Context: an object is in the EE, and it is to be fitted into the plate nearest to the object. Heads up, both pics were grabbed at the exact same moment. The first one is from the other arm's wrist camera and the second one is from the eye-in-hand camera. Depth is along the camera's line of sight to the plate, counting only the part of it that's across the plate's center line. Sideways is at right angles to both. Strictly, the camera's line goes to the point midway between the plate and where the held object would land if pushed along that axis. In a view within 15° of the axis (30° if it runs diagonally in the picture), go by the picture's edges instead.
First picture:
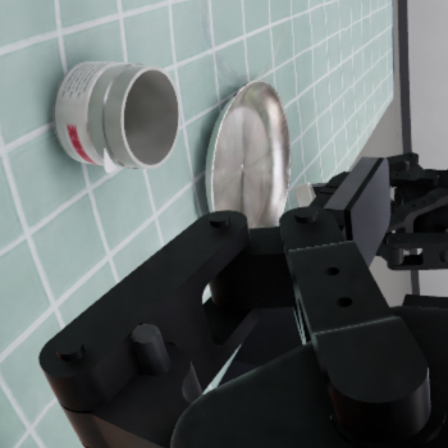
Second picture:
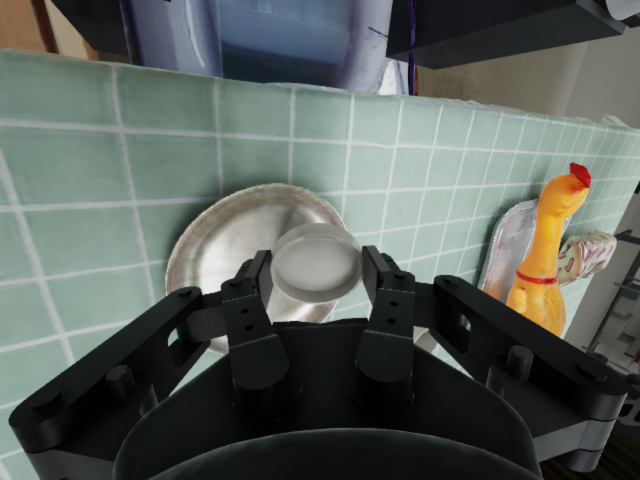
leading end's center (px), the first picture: [306, 220]
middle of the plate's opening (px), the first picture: [256, 171]
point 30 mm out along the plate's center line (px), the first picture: [291, 174]
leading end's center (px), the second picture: [317, 259]
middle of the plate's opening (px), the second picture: [272, 276]
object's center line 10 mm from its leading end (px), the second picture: [317, 271]
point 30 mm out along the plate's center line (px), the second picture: [288, 297]
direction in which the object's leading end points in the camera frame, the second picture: [-0.05, -0.59, 0.81]
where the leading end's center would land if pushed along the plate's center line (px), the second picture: [288, 235]
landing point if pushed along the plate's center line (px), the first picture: [255, 214]
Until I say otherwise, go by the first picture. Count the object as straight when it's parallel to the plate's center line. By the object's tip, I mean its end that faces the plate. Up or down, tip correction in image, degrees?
Up 25°
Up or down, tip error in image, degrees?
Down 25°
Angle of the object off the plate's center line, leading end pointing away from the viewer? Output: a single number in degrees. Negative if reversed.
-15
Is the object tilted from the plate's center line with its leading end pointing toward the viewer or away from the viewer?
toward
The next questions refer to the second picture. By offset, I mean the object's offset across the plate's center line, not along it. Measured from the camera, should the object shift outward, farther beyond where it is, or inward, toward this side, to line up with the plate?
Outward
